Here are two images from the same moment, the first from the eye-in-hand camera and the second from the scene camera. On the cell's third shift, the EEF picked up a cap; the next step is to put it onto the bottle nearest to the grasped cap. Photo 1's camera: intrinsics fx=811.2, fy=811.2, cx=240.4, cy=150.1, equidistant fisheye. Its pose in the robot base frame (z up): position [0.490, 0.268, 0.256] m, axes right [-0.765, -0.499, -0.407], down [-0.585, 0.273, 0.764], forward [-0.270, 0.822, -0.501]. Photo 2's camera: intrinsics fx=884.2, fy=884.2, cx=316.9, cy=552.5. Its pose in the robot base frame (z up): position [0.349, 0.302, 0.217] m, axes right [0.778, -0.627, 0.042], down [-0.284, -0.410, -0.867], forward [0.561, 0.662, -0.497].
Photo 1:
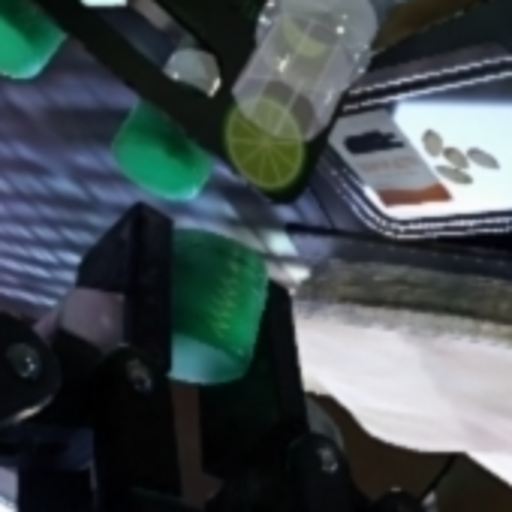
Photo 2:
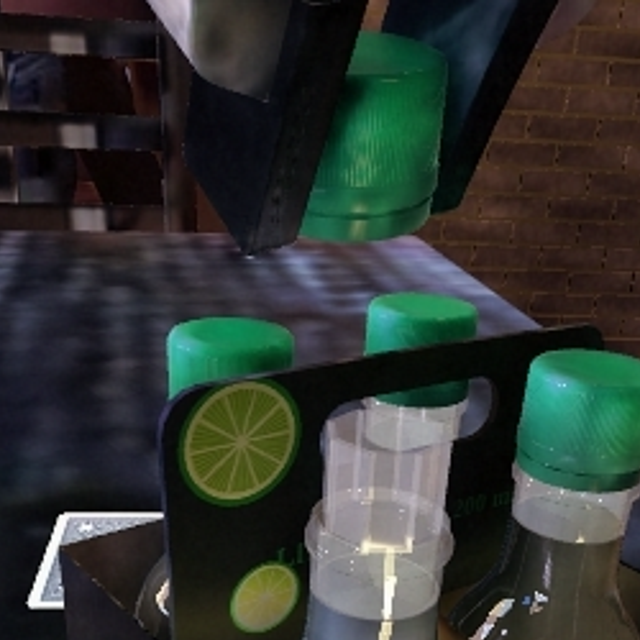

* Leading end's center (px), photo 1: (204, 262)
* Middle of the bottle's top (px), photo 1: (278, 108)
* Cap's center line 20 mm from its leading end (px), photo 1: (180, 355)
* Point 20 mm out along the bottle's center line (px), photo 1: (238, 185)
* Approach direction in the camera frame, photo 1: [0.41, -0.76, 0.50]
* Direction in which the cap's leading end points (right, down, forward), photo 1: [0.20, -0.78, 0.59]
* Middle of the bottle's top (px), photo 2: (388, 431)
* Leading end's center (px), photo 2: (344, 207)
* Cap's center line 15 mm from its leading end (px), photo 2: (350, 97)
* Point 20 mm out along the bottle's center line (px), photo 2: (399, 307)
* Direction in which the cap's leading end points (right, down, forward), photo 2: [-0.04, 0.73, 0.68]
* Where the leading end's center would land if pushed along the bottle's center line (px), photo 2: (332, 419)
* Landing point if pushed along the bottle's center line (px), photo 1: (271, 133)
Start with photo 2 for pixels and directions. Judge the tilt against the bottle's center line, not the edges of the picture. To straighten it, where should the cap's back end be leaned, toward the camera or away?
It should be leaned away from the camera.
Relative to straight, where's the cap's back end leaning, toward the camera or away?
It's leaning toward the camera.
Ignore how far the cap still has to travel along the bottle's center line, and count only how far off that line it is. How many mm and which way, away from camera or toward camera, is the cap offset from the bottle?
3.5 mm away from the camera.
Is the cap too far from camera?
Yes
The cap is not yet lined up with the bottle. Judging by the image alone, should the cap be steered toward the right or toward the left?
Toward the right
